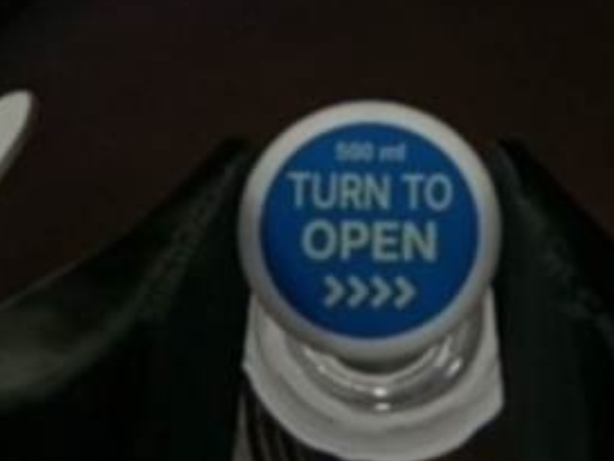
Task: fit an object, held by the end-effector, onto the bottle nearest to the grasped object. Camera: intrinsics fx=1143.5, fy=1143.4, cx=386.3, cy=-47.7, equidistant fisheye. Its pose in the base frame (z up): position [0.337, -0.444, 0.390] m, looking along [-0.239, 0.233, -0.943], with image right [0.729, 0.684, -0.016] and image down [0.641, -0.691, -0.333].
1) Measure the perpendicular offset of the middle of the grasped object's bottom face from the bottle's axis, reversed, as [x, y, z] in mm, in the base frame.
[5.3, -6.4, 0.0]
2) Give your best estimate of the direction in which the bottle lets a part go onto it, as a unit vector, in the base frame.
[0.00, 0.00, -1.00]
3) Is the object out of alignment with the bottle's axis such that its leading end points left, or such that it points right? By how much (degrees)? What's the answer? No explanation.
Left, 0.4 degrees
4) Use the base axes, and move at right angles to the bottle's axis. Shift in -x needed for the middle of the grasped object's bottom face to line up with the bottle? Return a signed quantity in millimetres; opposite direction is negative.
-5.3
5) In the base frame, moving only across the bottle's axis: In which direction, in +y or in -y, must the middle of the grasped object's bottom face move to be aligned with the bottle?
-y
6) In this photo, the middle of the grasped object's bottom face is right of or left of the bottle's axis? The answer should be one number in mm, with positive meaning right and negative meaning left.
+0.5
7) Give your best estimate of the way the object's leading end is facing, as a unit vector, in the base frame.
[-0.02, 0.01, -1.00]
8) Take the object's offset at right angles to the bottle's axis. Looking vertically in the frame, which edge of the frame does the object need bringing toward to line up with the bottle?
The bottom edge
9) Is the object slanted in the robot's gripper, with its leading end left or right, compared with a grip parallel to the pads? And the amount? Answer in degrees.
Right, 0.5 degrees
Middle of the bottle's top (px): (374, 311)
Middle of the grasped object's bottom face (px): (371, 239)
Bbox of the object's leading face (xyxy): [248, 118, 495, 361]
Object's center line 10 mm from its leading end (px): (369, 233)
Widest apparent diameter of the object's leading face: 248 px
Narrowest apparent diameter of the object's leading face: 243 px
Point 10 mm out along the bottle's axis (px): (372, 309)
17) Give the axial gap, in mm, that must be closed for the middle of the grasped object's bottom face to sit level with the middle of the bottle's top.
Unclear when looking along the axis: about 21 to 39 mm. A look from the side would help.
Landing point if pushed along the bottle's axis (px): (377, 256)
